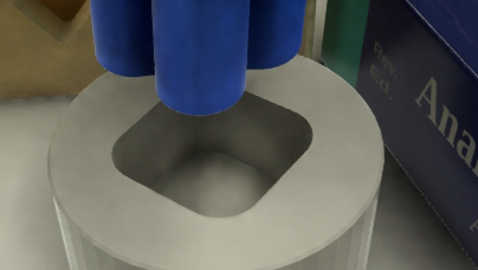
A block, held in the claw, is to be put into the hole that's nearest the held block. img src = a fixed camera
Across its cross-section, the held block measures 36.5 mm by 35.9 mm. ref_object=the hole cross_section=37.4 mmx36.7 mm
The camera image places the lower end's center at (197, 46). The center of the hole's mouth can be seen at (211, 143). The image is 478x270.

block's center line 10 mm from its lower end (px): (197, 8)
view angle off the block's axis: 51°
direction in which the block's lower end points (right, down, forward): [0.07, 0.65, 0.76]
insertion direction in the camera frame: [0.11, 0.66, 0.74]
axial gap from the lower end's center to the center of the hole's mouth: 19.3 mm
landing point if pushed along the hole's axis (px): (200, 114)
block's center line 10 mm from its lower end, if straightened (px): (195, 7)
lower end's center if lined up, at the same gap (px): (209, 75)
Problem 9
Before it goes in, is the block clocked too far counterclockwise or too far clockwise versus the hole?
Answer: clockwise
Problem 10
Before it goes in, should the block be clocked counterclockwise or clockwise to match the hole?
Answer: counterclockwise
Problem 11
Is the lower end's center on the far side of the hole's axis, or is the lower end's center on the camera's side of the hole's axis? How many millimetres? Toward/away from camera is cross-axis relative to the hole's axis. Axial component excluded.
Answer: far side, 9.7 mm
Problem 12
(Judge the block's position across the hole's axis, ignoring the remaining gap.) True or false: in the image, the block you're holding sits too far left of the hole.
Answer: True
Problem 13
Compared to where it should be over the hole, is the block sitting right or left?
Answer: left
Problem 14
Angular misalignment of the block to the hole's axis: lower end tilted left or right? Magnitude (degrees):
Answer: left, 2°
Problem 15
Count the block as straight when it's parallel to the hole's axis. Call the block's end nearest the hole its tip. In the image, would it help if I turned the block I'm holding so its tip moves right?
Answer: Yes
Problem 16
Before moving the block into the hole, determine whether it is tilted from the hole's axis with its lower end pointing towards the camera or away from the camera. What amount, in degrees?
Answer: away, 1°
